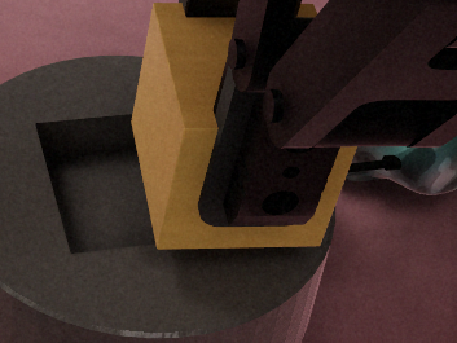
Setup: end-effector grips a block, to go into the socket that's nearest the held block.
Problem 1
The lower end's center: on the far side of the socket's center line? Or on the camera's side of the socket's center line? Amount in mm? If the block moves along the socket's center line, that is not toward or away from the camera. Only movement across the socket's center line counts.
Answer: 9.2 mm to the camera's side
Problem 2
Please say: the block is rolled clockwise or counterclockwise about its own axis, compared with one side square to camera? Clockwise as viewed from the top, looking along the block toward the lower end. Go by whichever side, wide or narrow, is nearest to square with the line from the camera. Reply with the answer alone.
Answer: Counterclockwise
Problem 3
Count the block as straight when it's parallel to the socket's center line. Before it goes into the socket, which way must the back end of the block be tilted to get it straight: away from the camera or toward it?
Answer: The back end must be tilted 3° away from the camera.
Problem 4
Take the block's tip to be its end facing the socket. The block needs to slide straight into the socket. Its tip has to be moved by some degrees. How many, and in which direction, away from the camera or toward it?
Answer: 3 degrees, toward the camera.
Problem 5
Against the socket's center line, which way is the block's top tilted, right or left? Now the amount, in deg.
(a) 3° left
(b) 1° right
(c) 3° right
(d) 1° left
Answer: c
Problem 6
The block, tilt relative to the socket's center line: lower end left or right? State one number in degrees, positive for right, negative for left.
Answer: -3
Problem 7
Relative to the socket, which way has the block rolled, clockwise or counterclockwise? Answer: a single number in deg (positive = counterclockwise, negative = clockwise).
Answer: -6
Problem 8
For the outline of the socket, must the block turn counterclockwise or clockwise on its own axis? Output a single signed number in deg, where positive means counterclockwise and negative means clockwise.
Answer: 6
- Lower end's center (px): x=221, y=181
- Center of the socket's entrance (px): x=136, y=175
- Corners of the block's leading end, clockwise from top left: x=130, y=121, x=278, y=120, x=320, y=247, x=156, y=250
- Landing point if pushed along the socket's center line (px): x=213, y=219
